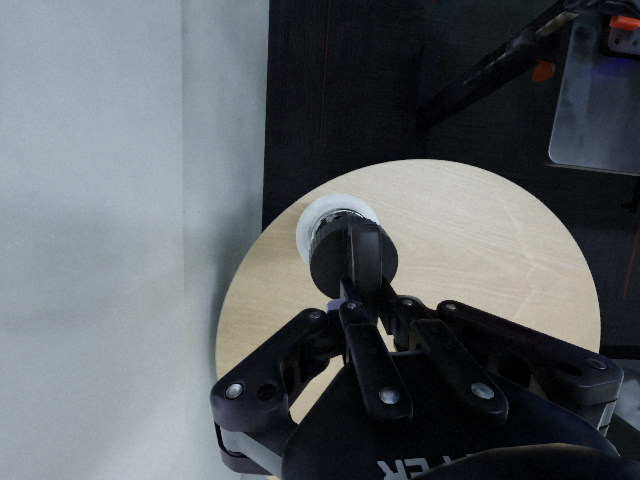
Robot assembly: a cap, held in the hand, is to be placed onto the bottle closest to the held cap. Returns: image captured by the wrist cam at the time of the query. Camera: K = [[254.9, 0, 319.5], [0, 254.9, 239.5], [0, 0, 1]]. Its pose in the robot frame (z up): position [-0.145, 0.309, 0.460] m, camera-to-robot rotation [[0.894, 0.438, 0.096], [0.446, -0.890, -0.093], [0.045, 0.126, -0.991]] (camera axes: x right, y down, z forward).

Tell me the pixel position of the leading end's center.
[350, 254]

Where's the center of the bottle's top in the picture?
[343, 241]

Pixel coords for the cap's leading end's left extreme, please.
[308, 254]

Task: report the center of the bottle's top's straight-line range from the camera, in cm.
23.4 cm

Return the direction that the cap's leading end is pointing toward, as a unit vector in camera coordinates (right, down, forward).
[-0.06, -0.41, 0.91]

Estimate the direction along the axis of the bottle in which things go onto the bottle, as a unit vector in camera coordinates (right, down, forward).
[-0.04, -0.13, 0.99]

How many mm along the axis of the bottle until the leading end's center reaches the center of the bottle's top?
Can't tell exactly when looking along the axis: roughly 0 to 23 mm. A side view would settle it.

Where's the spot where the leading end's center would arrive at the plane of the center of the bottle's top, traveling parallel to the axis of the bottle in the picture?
[346, 250]

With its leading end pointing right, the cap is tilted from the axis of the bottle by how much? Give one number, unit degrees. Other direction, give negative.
-1

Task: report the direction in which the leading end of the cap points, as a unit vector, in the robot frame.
[-0.14, 0.25, -0.96]

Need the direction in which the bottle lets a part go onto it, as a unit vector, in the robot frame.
[0.00, 0.00, -1.00]

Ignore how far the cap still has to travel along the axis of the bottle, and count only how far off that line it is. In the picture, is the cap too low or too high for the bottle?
It's too low in the picture.

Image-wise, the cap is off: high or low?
Low

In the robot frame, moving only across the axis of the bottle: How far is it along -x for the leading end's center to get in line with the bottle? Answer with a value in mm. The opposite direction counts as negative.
6.0

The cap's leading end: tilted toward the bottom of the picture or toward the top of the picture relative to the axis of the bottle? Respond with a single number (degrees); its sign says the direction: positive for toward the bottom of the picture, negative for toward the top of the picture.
-17
